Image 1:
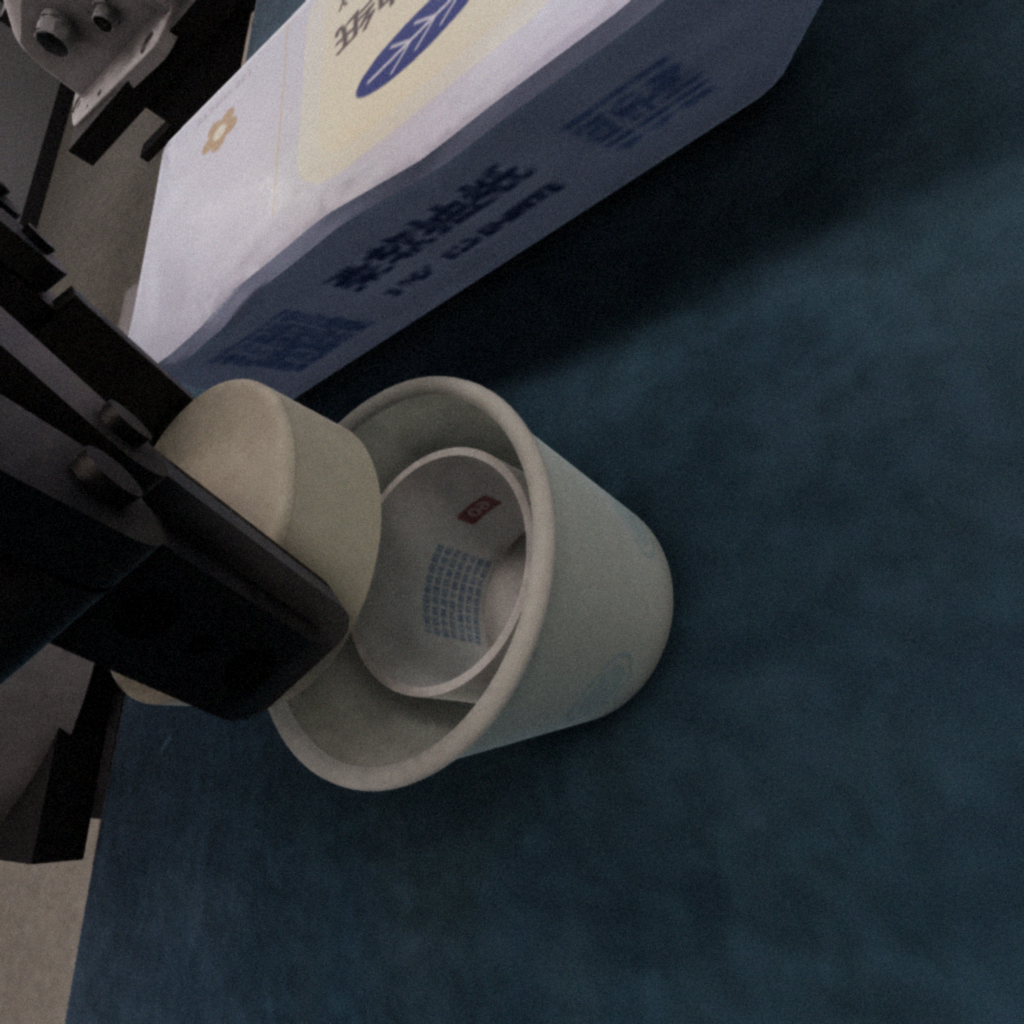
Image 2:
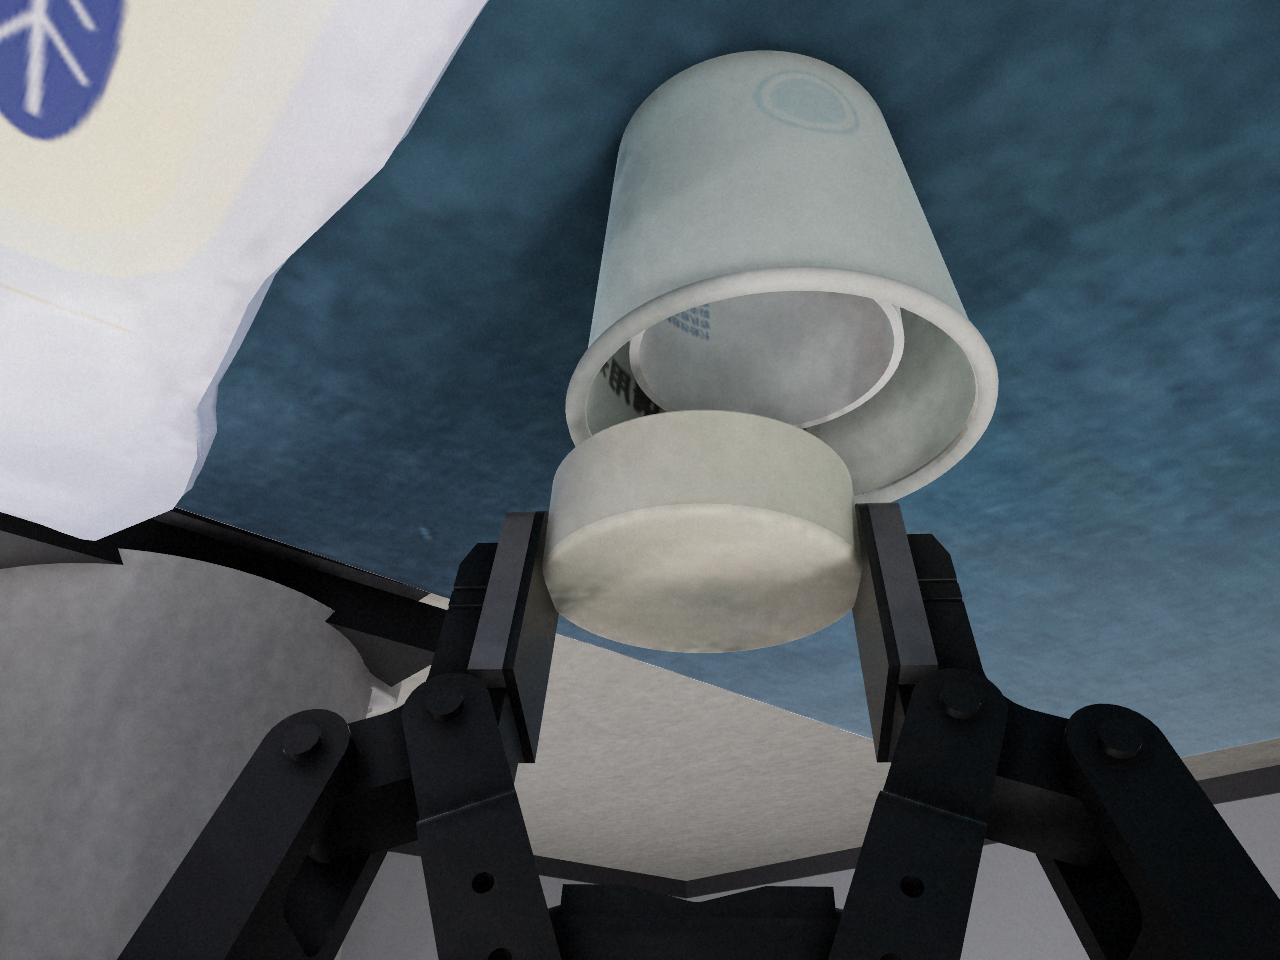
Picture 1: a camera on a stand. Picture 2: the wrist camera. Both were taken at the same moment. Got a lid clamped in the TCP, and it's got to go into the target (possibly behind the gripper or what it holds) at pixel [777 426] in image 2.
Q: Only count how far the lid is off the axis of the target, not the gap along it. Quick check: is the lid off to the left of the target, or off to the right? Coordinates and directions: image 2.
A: It's off to the left.
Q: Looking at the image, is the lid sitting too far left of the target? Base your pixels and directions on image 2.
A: Yes
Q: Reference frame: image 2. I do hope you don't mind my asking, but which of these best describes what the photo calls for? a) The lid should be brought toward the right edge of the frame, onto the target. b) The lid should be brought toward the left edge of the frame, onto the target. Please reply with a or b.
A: a
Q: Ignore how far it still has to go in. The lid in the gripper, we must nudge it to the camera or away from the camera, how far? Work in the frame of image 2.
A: To the camera, 9.5 mm.
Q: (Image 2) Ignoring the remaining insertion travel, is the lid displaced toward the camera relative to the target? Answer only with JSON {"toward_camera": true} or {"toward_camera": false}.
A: {"toward_camera": false}
